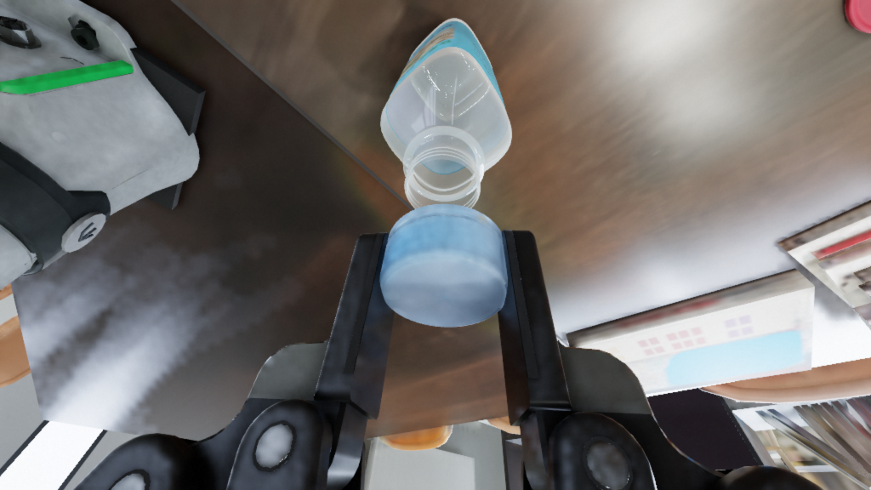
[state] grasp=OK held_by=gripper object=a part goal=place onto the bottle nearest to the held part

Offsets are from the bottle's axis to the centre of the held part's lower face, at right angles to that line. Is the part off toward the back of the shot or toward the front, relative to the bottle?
Toward the front
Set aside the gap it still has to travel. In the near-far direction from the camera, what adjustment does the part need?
Move it farther from the camera.
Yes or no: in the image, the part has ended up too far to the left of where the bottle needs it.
No
